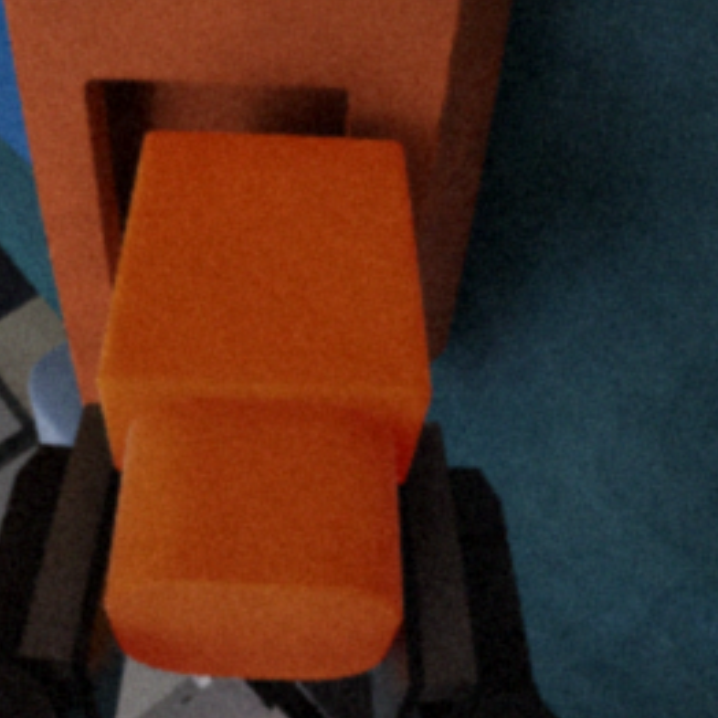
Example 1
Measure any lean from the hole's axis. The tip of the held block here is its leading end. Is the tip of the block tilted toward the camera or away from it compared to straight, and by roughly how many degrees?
Toward the camera, 2°

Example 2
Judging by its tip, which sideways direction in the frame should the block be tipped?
Right

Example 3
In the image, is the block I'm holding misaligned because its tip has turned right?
No

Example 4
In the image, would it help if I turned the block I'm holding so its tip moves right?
Yes

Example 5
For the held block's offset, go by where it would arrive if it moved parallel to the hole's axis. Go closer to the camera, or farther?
Closer.

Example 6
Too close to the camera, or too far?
Too far.

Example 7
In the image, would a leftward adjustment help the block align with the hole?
Yes

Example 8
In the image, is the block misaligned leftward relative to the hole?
No

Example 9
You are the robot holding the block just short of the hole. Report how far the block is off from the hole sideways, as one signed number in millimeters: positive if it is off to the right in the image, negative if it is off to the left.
+7.4 mm
